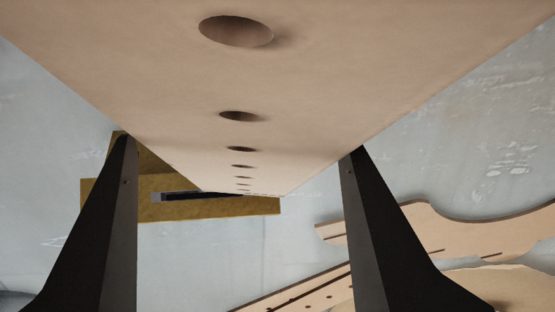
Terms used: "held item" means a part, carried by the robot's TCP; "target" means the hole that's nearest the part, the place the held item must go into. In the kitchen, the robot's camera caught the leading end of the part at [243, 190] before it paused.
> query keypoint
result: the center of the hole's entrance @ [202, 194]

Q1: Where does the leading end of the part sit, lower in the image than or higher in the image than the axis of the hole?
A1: higher
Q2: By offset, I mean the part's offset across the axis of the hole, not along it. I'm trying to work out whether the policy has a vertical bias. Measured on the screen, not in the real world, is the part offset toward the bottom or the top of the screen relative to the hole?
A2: Top
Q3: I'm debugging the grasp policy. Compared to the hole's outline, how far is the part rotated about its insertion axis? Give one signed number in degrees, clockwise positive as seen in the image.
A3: 8.5°
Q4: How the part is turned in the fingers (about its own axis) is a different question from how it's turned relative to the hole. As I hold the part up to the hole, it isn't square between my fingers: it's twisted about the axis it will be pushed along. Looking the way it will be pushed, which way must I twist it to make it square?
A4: Counterclockwise
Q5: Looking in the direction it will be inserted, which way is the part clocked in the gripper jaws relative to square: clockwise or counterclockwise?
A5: Clockwise
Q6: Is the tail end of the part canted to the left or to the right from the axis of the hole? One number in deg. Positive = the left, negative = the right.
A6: -1.4
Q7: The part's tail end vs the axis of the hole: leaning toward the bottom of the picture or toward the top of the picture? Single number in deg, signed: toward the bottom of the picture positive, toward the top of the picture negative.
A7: 0.4
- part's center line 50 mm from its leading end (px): [243, 180]
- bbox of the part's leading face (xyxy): [203, 183, 283, 197]
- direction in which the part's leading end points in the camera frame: [-0.07, 0.14, 0.99]
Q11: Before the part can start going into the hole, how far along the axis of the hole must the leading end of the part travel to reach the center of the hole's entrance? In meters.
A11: Can't tell exactly when looking along the axis: probably 0.000 to 0.017 m. A side view would settle it.
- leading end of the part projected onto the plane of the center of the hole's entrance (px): [243, 191]
